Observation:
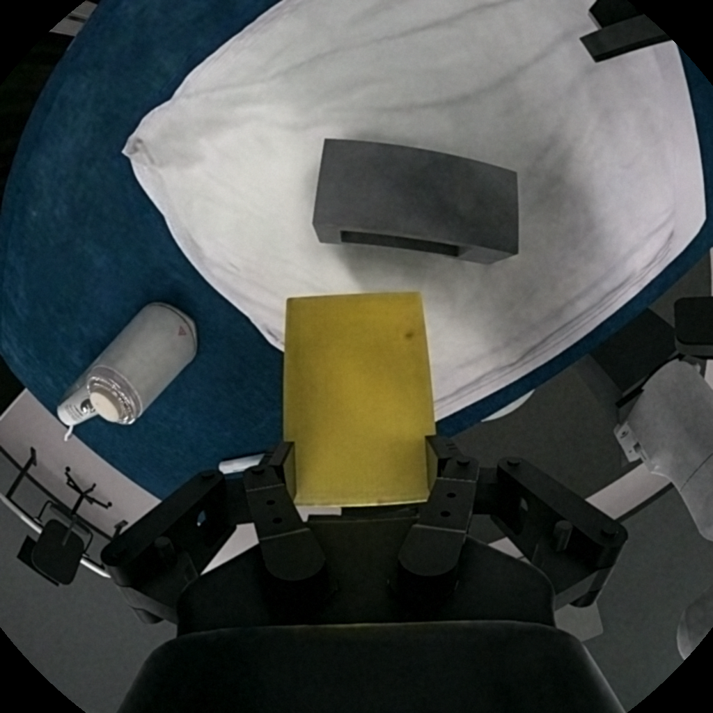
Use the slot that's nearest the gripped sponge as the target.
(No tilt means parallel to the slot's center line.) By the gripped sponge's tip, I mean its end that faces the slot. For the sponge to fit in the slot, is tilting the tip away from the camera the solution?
No
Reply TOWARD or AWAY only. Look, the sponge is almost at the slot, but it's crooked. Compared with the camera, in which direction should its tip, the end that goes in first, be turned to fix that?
TOWARD
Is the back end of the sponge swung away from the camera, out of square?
No
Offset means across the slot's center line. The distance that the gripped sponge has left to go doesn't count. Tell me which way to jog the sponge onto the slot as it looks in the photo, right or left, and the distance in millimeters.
Right, 25 millimeters
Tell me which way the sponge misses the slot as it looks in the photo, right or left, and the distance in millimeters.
Left, 25 millimeters
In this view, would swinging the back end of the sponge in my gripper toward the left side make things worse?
No
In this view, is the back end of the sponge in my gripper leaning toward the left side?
No
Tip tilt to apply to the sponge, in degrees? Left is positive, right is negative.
-9°
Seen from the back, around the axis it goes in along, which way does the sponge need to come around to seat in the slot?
Clockwise
